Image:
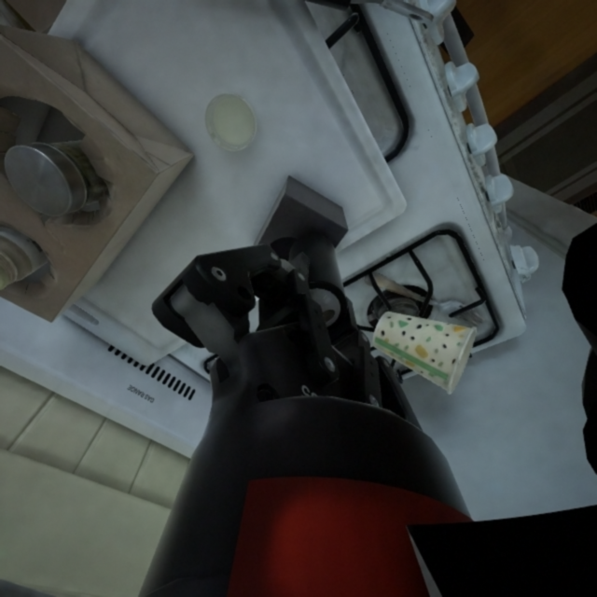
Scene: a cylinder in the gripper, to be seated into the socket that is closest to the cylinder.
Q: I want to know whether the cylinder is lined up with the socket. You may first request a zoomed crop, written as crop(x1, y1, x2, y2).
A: crop(200, 170, 390, 360)
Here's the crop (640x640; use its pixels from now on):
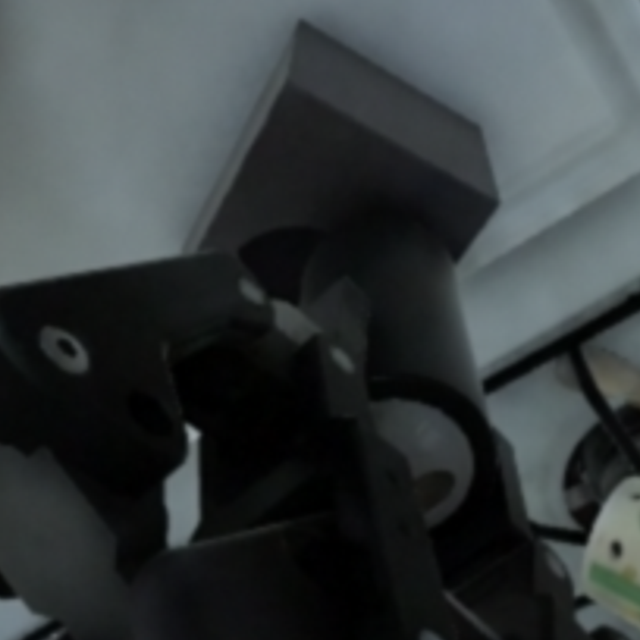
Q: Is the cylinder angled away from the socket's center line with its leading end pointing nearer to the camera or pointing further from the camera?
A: Further
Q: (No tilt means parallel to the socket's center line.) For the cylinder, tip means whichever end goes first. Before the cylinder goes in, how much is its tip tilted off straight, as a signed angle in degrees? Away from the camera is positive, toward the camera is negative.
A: +8°
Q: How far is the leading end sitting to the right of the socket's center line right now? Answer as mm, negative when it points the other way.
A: 21.4
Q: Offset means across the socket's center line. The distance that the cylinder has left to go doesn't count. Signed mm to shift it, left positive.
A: 21.4 mm
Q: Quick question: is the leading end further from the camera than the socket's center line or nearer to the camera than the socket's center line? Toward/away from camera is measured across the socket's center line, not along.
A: Nearer
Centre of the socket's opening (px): (299, 301)
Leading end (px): (379, 291)
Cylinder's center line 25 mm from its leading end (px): (381, 327)
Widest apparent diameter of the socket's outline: 161 px
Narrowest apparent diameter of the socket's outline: 141 px
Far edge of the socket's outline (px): (297, 368)
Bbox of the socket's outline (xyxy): [218, 226, 379, 368]
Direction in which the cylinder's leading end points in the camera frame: [0.03, -0.48, 0.88]
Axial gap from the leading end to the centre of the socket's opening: 7.4 mm
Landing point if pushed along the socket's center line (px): (379, 277)
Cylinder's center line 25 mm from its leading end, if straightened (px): (380, 341)
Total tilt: 8 degrees
